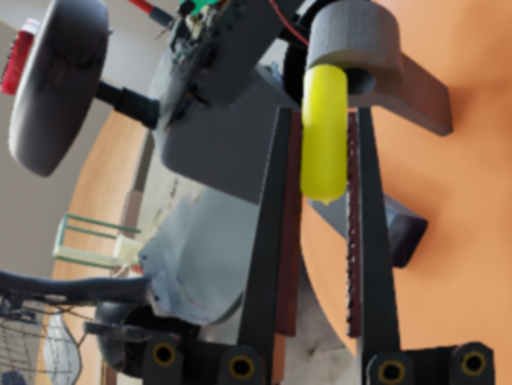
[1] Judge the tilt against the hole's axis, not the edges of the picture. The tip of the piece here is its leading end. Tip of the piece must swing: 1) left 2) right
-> 2
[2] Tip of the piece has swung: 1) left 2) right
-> 1
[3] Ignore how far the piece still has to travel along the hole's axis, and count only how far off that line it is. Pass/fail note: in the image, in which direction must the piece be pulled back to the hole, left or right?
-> Right
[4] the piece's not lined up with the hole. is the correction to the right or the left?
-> to the right
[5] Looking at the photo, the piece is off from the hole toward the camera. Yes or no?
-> Yes
